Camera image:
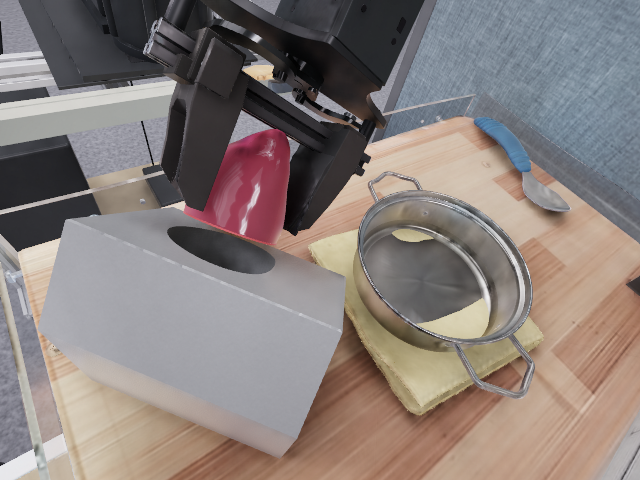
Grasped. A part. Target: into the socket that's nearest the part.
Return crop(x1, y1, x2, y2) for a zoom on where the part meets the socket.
crop(120, 90, 380, 350)
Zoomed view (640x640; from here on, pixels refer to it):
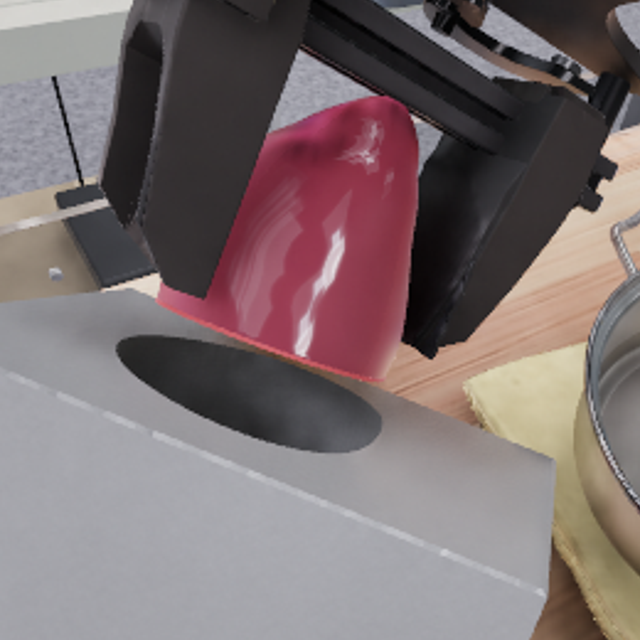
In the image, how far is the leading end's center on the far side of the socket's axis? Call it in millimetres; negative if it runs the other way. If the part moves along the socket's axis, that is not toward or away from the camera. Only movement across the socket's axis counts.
10.2
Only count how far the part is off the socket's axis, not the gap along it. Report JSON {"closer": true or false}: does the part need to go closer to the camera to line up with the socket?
{"closer": true}
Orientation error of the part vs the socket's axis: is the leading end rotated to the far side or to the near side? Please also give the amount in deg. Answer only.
9.2° to the near side
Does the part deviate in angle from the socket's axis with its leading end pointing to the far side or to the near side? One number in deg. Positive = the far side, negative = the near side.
-9.2
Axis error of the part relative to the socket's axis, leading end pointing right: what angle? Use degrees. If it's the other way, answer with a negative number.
-0.8
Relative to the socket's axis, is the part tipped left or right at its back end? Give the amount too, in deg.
0.8° right
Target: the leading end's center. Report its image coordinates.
(279, 344)
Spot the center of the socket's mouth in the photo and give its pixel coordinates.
(260, 390)
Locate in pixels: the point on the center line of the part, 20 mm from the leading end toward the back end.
(319, 233)
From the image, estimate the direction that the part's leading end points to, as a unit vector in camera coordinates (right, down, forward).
[-0.34, 0.94, 0.02]
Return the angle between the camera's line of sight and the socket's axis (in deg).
73.6
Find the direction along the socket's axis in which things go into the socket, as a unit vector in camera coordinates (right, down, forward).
[-0.36, 0.92, 0.17]
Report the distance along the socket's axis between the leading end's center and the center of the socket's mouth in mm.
5.8 mm
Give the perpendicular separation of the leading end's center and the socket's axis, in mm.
10.2
